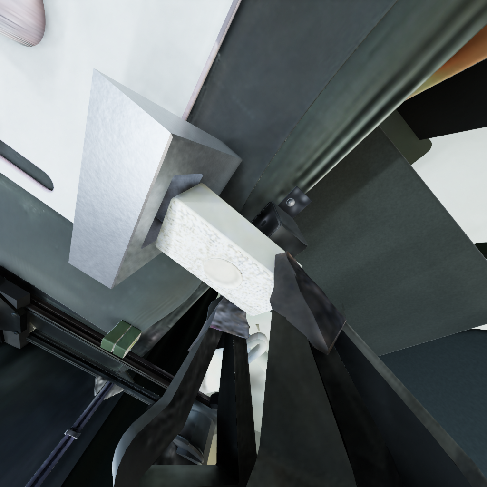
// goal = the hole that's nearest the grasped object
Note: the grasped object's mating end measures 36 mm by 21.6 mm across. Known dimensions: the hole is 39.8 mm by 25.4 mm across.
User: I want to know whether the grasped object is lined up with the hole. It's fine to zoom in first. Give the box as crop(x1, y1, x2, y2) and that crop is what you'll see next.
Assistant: crop(90, 100, 330, 340)
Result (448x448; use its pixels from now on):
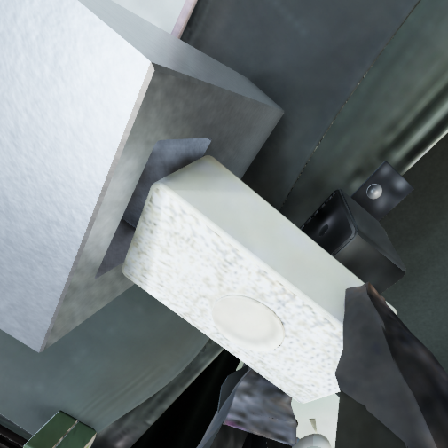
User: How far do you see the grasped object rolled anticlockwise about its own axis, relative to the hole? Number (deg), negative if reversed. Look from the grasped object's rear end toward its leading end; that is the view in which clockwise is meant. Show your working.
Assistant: Across its leading end, its midline runs from [132, 233] to [184, 198]
Matched to the hole, that would run from [135, 226] to [181, 204]
So it's rolled about 13° anticlockwise
So: 13
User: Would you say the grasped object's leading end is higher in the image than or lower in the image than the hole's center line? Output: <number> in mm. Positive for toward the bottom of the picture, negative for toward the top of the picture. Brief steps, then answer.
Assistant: Leading end at [161, 214], hole at [155, 206]
Gap along the axis ≈ 1.4 mm
Pushed straight in, it lands at [156, 210]
Its miss has a component of 2.5 px toward the bottom of the picture
Scale that way ≈ 3.87 px/mm
Offset = 2.5 / 3.87 = 0.6 mm
So: 0.6
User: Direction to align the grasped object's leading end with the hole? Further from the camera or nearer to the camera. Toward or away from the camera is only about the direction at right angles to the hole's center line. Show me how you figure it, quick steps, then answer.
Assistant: Leading end at [161, 214], hole at [155, 206]
Gap along the axis ≈ 1.4 mm
Pushed straight in, it lands at [156, 210]
Its miss has a component of 3.8 px further from the camera
Scale that way ≈ 1.34 px/mm
Offset = 3.8 / 1.34 = 2.8 mm
So: Nearer
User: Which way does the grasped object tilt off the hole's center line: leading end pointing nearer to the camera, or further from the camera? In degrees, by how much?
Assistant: Nearer, 1 degree
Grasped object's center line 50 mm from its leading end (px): [304, 322]
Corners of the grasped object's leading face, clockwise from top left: [151, 179], [207, 150], [167, 234], [118, 272]
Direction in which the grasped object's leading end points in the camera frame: [-0.77, -0.61, -0.17]
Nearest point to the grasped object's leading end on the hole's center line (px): [160, 210]
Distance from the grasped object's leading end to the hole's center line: 2.9 mm
